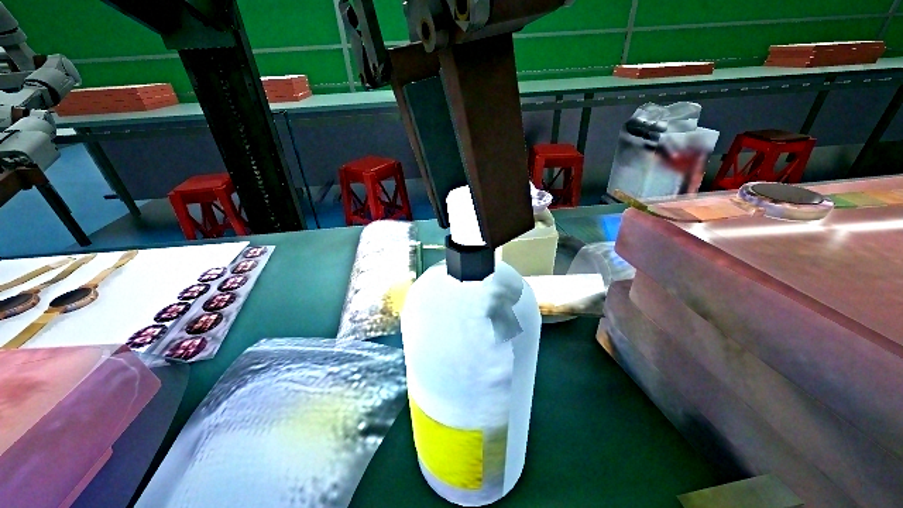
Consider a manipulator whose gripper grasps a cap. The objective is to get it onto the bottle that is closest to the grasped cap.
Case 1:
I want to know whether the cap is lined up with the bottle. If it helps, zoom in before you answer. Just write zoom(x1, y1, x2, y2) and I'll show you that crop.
zoom(400, 160, 550, 310)
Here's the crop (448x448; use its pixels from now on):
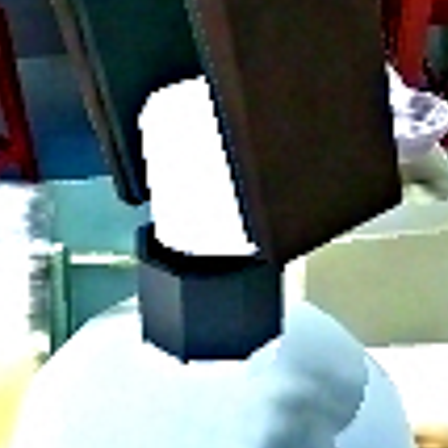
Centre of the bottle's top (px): (209, 239)
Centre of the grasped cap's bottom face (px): (252, 218)
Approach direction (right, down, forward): [0.05, 0.85, 0.53]
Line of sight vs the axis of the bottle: 60.3°
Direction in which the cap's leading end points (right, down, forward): [0.16, 0.92, 0.36]
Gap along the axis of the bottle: 0.57 cm
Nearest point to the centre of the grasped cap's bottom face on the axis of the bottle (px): (208, 206)
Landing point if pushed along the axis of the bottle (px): (252, 252)

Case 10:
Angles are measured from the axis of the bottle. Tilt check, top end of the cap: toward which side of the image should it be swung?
Right

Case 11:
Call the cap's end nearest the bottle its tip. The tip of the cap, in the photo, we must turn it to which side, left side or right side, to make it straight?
left

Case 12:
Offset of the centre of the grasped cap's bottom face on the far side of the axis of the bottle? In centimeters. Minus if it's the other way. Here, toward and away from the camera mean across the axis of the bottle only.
-0.41

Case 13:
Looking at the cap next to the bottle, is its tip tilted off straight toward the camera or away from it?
Its tip is tilted off toward the camera.

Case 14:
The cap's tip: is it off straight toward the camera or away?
Toward, by 10.3°.
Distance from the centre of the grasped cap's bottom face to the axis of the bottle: 0.76 cm
